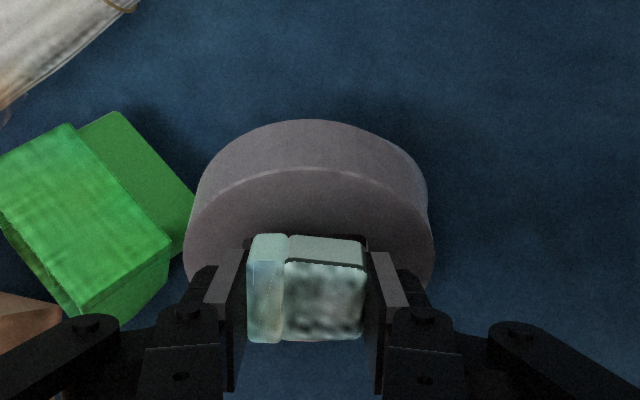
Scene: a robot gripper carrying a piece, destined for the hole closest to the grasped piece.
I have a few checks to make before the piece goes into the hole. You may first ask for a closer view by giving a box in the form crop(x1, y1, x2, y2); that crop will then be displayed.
crop(170, 120, 440, 390)
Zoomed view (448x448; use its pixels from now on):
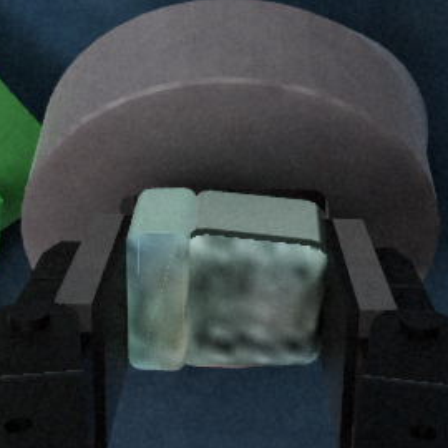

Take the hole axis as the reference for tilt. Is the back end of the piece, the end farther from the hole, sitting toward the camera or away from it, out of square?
Toward the camera

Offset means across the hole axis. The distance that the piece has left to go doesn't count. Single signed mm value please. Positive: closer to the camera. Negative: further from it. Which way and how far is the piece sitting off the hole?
6

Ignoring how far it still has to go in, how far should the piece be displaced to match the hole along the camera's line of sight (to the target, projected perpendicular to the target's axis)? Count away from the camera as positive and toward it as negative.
+6 mm

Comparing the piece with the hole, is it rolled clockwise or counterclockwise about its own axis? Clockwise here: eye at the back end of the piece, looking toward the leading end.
clockwise

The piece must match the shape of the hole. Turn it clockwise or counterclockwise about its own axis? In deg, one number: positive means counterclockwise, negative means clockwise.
8
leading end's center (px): [229, 251]
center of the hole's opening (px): [230, 245]
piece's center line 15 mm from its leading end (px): [228, 291]
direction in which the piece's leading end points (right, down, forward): [-0.01, -0.32, 0.95]
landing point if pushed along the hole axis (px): [229, 223]
